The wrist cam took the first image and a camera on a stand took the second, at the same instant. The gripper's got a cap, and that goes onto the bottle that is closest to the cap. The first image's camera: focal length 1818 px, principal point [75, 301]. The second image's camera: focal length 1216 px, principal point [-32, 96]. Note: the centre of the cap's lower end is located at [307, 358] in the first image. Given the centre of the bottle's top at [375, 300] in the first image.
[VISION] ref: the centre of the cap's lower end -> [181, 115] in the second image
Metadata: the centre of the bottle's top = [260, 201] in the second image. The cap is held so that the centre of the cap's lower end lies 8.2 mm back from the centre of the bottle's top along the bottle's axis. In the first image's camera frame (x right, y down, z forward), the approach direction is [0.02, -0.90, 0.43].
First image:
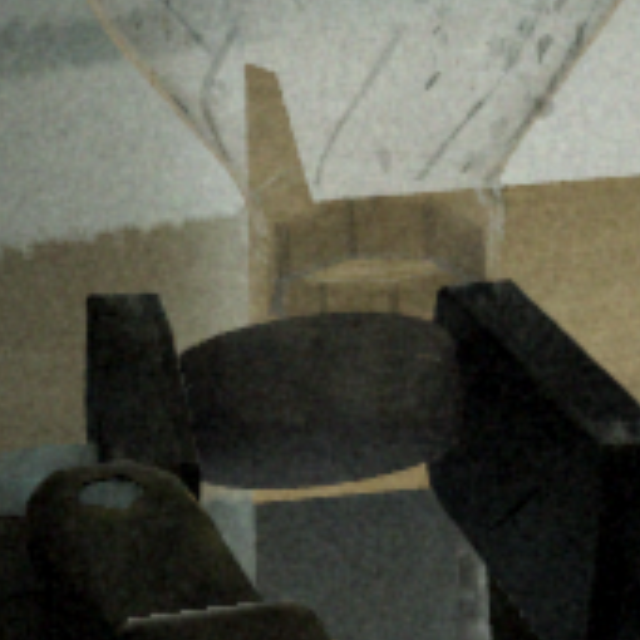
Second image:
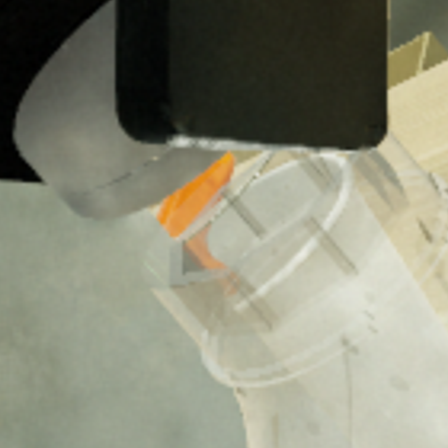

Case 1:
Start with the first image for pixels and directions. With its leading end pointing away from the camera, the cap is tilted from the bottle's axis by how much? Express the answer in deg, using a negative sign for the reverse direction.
-7
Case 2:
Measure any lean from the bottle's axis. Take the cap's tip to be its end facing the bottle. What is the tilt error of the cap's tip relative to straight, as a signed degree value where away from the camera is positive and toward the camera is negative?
-7°
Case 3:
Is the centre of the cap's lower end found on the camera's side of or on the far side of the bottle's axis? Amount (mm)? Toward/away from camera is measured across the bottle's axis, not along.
5.5 mm to the camera's side
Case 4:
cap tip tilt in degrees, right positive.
-5
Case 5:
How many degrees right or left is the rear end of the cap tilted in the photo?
5° right.
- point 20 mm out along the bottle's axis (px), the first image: [385, 498]
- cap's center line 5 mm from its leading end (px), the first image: [314, 410]
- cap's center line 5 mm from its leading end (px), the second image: [146, 76]
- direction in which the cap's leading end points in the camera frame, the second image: [0.67, 0.70, 0.25]
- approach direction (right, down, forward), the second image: [0.65, 0.75, 0.10]
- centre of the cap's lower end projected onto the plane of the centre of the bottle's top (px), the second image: [237, 181]
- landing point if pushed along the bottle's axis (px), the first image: [304, 278]
